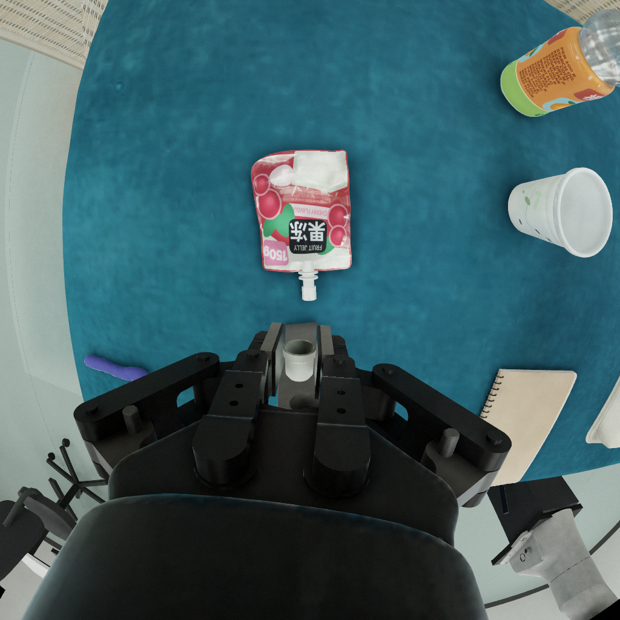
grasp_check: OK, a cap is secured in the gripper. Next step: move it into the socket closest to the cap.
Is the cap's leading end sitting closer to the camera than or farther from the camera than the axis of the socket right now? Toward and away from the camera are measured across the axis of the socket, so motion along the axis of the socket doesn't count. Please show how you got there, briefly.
Leading end at x=299, y=375, socket at x=306, y=402
Gap along the axis ≈ 25.8 mm
Pushed straight in, it lands at x=303, y=413
Its miss has a component of 11.3 px closer to the camera
Scale that way ≈ 1.01 px/mm
Offset = 11.3 / 1.01 = 11.2 mm
Answer: Closer
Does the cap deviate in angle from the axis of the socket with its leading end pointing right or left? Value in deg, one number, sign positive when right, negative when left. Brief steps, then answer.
Leading end at x=299, y=375
10 mm back along its center line: x=299, y=358
If it were straight, that would be at x=297, y=358
The difference has a component of 2.0 px right
At about 1.96 px/mm, that's 2.0 / 1.96 = 1.0 mm
Its tail end leans asin(1.0 / 10) = 6° that way, so its leading end points left
Answer: -6
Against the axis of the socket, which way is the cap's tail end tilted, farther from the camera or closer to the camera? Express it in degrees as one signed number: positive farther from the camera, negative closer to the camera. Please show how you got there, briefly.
Leading end at x=299, y=375
10 mm back along its center line: x=299, y=358
If it were straight, that would be at x=297, y=358
The difference has a component of 0.7 px closer to the camera
At about 0.89 px/mm, that's 0.7 / 0.89 = 0.8 mm
Its tail end leans asin(0.8 / 10) = 5° that way, so its leading end points farther from the camera
Answer: -5
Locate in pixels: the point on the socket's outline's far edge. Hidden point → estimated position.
x=305, y=392
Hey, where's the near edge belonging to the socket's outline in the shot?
x=307, y=412
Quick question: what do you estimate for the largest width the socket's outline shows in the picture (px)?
34 px
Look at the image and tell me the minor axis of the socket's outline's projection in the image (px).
20 px
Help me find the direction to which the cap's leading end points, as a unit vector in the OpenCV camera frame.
[-0.03, 0.92, 0.38]
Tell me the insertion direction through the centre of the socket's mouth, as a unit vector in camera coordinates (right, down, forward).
[0.08, 0.95, 0.32]
